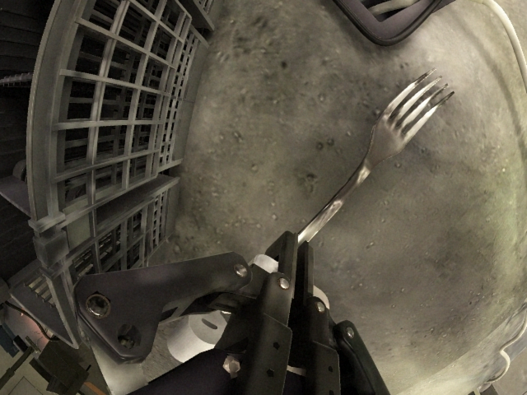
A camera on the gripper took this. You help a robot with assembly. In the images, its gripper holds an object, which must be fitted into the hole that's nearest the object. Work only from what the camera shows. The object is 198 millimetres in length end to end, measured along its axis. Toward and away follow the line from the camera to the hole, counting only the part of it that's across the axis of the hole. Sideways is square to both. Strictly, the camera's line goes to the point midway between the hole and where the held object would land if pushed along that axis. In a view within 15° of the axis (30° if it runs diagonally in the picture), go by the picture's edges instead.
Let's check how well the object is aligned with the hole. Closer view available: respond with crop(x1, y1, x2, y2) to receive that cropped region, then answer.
crop(160, 280, 260, 380)
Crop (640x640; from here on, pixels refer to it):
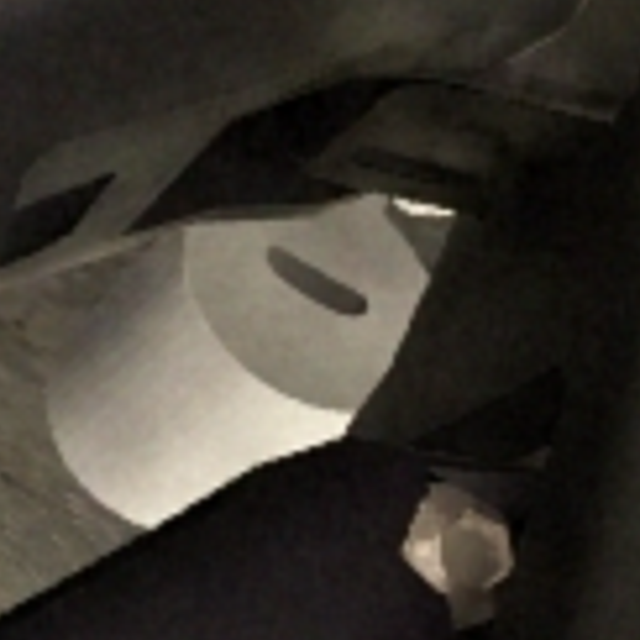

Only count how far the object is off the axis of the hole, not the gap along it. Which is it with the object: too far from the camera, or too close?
Too far from the camera, 3.6 mm.

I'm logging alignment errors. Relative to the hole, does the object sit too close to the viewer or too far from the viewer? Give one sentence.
It sits too far from the viewer.

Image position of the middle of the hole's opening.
[315, 285]

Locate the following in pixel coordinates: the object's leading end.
[404, 204]

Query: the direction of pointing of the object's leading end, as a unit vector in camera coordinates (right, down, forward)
[-0.62, 0.74, 0.28]

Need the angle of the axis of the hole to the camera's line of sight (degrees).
42°

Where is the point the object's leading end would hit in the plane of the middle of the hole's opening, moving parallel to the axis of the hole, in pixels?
[331, 271]

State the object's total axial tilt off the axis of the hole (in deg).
1°
